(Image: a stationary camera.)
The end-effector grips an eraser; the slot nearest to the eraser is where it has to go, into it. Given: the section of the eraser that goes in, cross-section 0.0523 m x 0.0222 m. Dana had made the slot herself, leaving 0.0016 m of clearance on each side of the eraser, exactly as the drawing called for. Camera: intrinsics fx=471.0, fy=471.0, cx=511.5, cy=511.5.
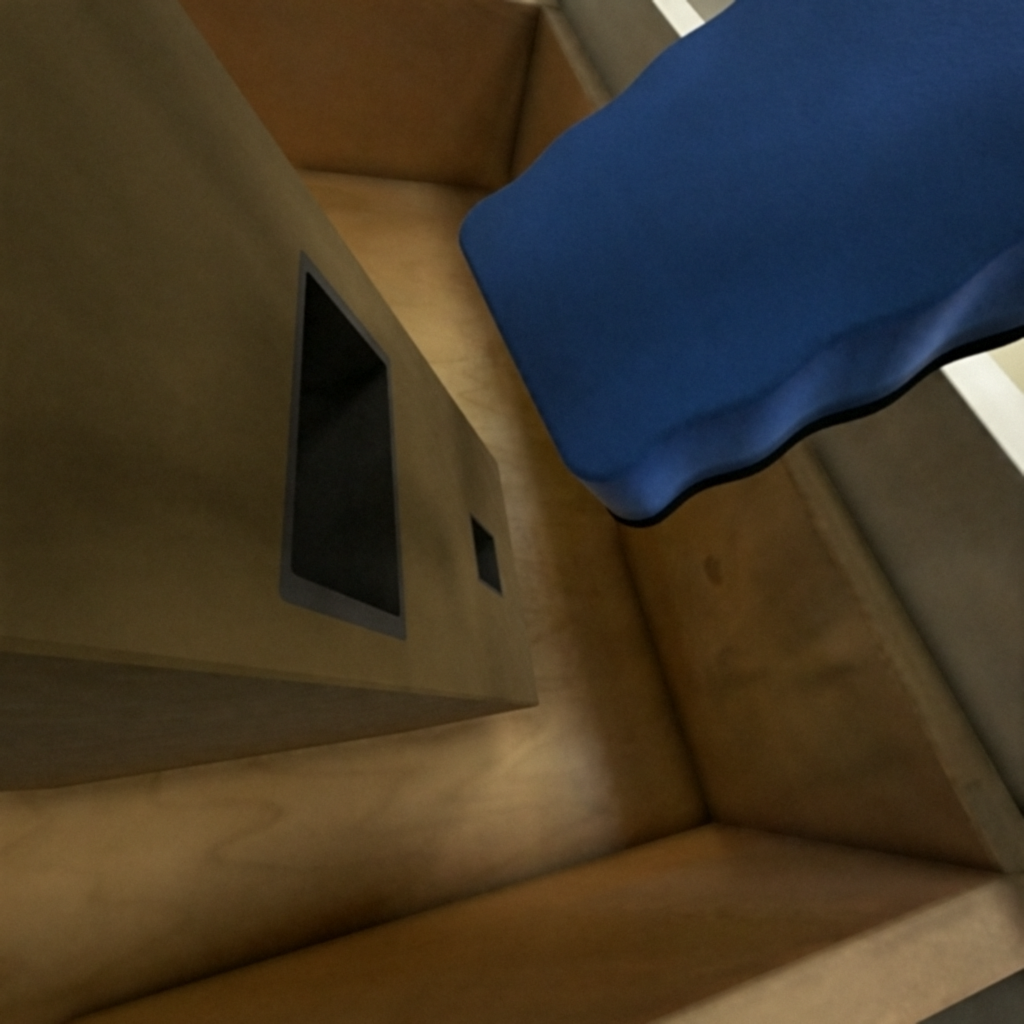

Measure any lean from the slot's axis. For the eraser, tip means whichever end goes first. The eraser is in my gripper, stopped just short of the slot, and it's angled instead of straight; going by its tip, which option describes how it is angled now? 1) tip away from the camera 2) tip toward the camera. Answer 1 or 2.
1

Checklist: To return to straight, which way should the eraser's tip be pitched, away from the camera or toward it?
The tip should be pitched 2° toward the camera.

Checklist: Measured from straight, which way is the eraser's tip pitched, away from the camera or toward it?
The tip is pitched 2° away from the camera.

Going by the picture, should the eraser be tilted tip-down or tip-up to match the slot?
tip-up

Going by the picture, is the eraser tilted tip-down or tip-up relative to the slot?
tip-down

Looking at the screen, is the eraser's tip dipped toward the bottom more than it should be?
Yes
